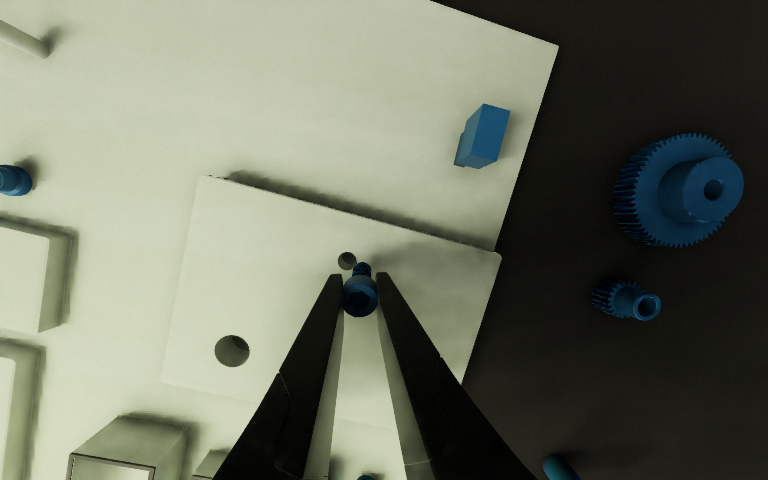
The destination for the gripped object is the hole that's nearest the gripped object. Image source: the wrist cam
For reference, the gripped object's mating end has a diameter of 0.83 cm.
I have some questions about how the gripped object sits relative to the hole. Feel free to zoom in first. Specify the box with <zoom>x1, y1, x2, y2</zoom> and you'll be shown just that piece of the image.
<zoom>320, 220, 420, 320</zoom>
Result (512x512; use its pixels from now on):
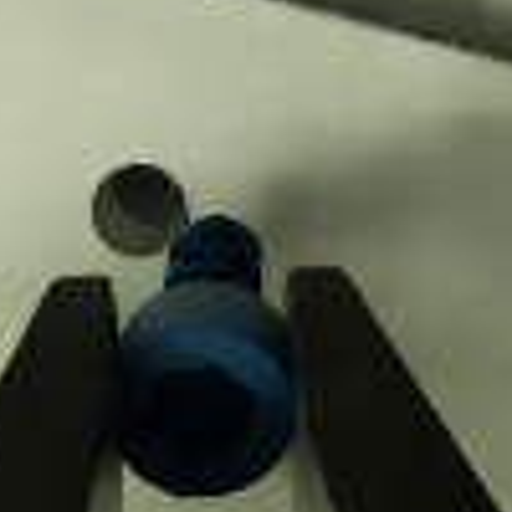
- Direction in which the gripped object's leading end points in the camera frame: [-0.06, -0.24, 0.97]
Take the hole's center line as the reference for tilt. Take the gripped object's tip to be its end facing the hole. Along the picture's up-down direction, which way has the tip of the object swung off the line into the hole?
Upward
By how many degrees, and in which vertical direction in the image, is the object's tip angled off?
8° up
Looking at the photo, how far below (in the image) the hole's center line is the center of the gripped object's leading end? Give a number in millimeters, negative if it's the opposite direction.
2.9
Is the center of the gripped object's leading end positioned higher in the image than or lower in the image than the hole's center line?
Lower
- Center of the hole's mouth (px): (139,210)
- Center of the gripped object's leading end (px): (215,256)
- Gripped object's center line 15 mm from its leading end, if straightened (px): (206,303)
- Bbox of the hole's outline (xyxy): [91, 163, 187, 256]
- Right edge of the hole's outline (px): (187,210)
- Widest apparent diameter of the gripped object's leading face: 93 px
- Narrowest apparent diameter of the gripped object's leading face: 86 px
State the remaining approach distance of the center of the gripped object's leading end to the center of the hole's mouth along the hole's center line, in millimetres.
Can't tell exactly from nearly end-on: about 0 to 12 mm. A side view would help.
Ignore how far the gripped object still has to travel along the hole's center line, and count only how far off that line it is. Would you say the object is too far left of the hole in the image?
No
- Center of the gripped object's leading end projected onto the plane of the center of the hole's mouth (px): (219,239)
